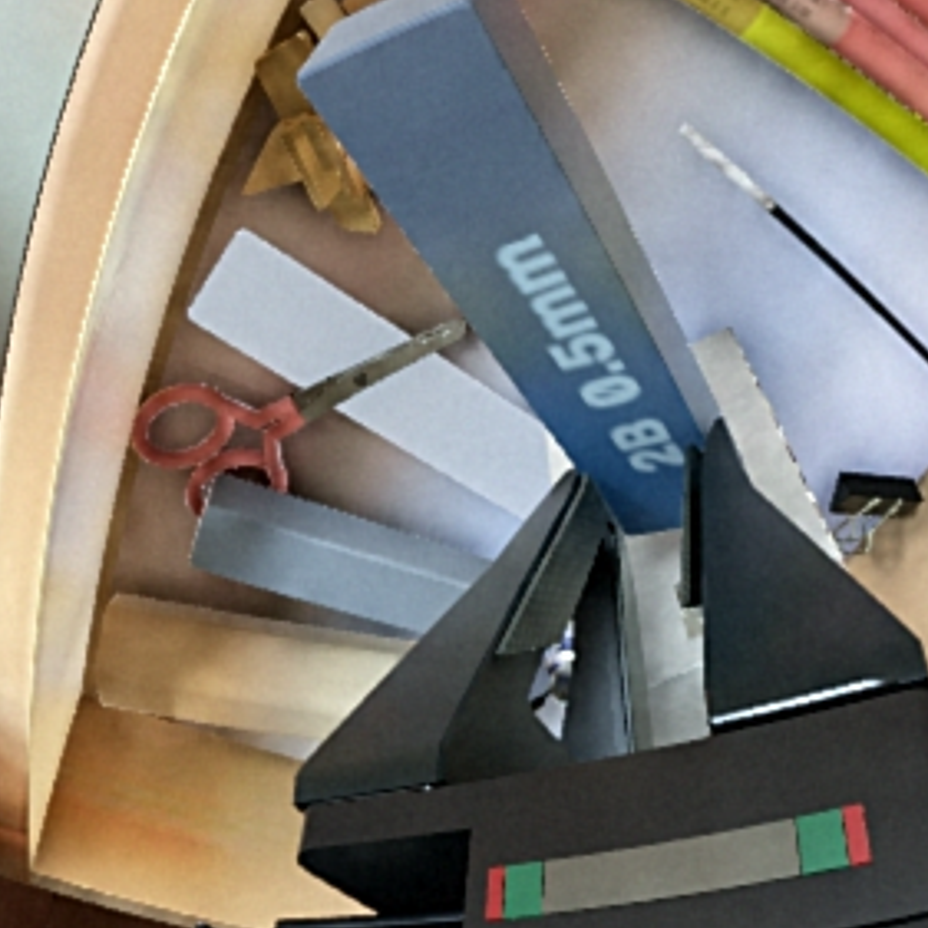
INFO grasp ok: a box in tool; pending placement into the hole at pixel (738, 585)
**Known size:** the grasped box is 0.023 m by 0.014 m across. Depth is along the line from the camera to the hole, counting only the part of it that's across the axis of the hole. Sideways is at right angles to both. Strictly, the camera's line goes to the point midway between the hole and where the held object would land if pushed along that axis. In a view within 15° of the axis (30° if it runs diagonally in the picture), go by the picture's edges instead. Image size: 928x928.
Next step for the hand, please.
Swing the box's rear end 12 deg farther from the camera, pivoting on its leading end. Roll it 18 deg counterclockwise, as seen from its rear end. Shift the box 14 mm closer to the camera. Then guide it straight in.

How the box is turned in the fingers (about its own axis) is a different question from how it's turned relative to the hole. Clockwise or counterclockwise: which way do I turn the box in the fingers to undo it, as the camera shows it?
counterclockwise

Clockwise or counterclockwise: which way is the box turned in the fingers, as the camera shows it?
clockwise

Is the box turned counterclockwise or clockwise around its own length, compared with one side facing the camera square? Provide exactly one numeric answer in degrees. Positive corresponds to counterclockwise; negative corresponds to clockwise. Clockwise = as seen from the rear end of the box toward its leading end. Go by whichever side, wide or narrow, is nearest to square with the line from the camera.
-27
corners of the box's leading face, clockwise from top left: (630, 478), (744, 458), (745, 521), (625, 539)
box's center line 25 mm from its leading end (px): (637, 417)
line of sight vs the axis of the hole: 44 deg
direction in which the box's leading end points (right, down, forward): [0.33, 0.51, 0.80]
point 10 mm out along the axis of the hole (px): (717, 552)
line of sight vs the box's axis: 38 deg
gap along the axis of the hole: 13 mm
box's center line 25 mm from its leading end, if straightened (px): (624, 402)
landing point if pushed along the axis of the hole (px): (712, 541)
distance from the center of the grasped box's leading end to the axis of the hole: 14 mm
